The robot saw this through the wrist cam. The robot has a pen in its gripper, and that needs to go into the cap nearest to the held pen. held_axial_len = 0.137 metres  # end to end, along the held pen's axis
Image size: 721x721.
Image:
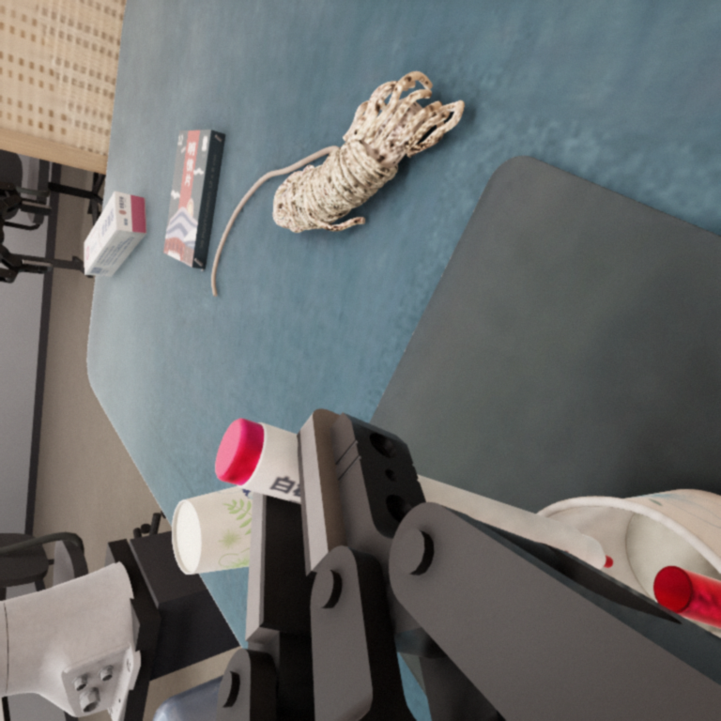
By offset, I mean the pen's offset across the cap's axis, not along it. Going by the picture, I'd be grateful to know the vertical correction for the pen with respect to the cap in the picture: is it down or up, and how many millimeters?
Down, 2 mm
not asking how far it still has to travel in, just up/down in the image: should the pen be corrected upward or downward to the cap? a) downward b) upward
a
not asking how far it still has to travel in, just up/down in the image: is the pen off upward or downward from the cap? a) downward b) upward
b
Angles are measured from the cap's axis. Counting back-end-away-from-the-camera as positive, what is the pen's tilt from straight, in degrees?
-15 degrees
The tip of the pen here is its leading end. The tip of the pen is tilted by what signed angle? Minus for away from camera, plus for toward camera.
-15°
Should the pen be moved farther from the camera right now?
Yes
